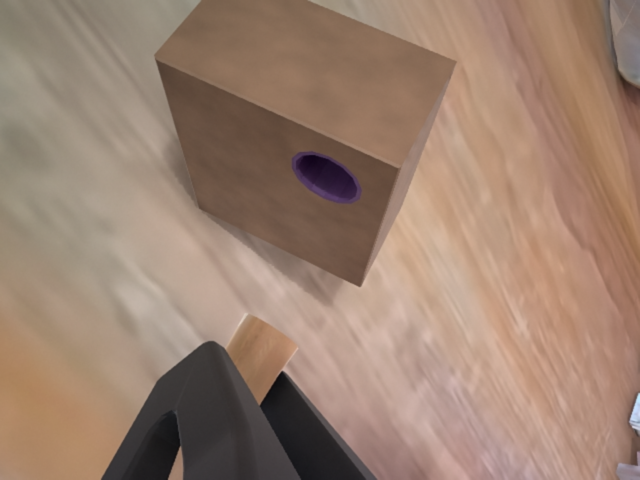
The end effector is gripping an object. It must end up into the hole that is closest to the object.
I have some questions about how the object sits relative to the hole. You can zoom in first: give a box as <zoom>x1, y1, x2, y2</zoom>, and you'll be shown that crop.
<zoom>160, 80, 500, 420</zoom>
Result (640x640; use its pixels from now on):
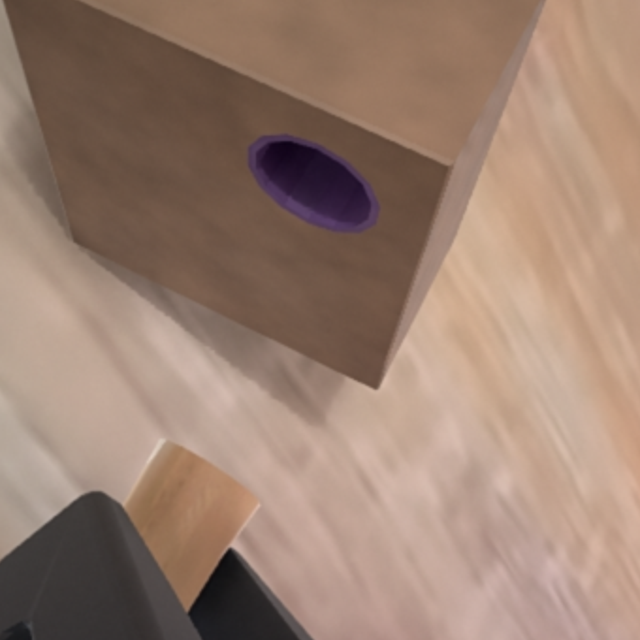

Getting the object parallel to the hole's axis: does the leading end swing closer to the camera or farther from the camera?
farther

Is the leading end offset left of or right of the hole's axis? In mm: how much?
right, 5.9 mm

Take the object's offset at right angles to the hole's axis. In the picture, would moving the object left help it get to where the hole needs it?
Yes
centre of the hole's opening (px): (312, 185)
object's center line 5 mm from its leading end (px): (182, 514)
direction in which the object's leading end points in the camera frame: [0.53, -0.80, 0.29]
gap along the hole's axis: 34.3 mm
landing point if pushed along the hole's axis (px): (358, 211)
